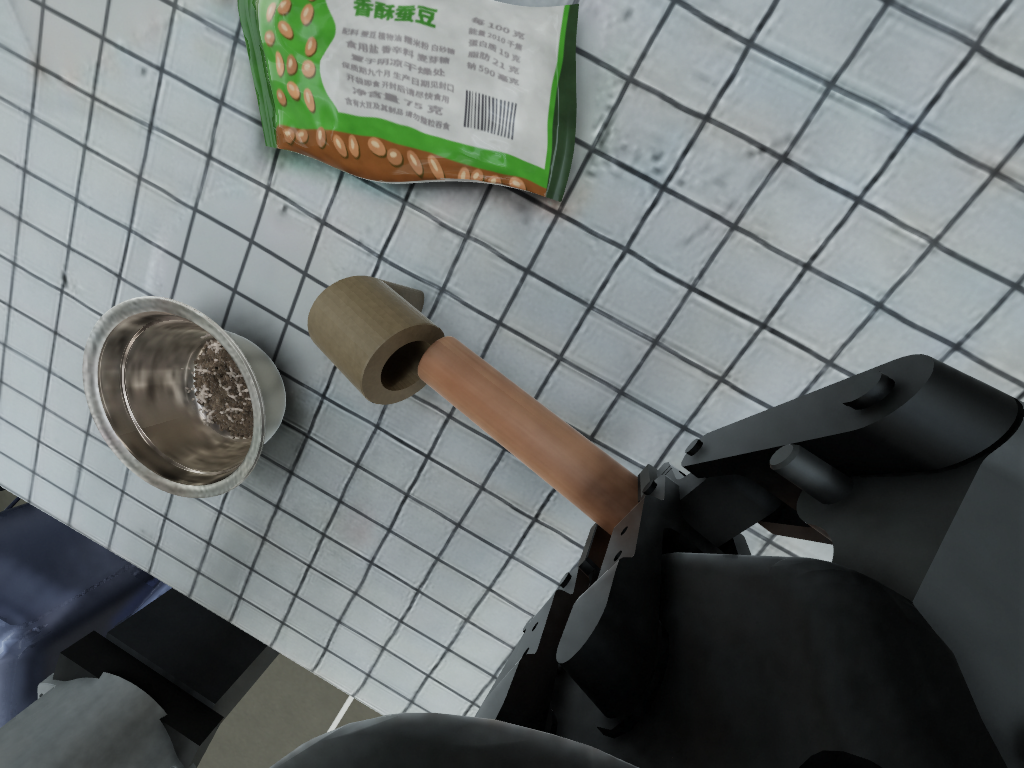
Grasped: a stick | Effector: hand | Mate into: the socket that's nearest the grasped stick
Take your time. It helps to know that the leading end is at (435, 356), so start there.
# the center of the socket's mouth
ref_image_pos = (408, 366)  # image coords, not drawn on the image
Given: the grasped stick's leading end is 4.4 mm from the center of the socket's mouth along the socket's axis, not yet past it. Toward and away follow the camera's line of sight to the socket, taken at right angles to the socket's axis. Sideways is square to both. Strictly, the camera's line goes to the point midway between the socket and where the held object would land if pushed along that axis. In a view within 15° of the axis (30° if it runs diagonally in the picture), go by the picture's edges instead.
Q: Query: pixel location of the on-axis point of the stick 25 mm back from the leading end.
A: (473, 386)

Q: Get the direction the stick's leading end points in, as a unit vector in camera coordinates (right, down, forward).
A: [-0.78, -0.60, 0.19]

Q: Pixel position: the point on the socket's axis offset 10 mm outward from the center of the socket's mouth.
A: (421, 378)

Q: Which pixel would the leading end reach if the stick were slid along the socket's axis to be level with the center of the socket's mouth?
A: (430, 351)

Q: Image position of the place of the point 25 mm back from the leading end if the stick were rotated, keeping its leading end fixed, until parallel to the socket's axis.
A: (470, 386)

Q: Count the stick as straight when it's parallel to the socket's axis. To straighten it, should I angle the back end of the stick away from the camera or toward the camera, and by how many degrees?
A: Toward the camera, 8 degrees

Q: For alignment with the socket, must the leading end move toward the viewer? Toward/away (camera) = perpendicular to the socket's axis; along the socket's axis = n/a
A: yes

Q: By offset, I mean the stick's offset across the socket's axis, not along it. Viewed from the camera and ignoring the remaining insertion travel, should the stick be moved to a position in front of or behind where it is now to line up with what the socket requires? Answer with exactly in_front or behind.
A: in_front
